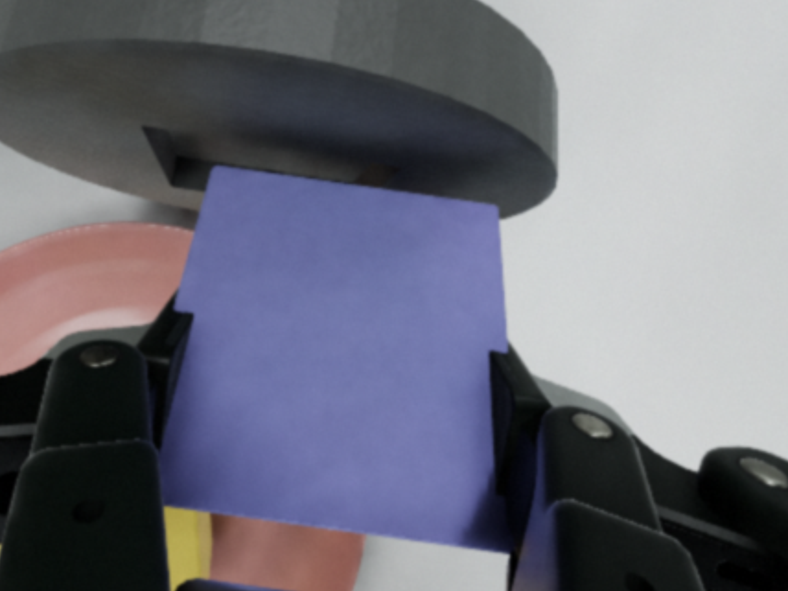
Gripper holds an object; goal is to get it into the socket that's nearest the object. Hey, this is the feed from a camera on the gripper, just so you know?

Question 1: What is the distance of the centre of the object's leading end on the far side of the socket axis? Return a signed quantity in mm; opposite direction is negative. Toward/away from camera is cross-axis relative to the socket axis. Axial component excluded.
-14
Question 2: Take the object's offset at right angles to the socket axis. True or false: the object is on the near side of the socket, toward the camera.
True
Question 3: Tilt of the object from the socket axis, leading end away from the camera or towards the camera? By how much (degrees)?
away, 17°
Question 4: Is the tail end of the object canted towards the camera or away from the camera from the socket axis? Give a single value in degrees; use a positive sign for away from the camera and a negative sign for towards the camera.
-17
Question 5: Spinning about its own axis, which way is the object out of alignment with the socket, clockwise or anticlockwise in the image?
It's out anticlockwise.
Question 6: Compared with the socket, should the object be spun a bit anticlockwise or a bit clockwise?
clockwise
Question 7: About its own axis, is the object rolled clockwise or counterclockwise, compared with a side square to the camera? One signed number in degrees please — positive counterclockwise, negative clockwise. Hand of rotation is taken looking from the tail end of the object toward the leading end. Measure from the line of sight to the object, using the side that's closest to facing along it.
-4
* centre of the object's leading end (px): (340, 244)
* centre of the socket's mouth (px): (267, 178)
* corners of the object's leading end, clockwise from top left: (212, 161), (500, 203), (427, 300), (231, 272)
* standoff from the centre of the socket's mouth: 18 mm
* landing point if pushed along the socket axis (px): (347, 176)
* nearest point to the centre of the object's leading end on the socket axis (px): (258, 241)
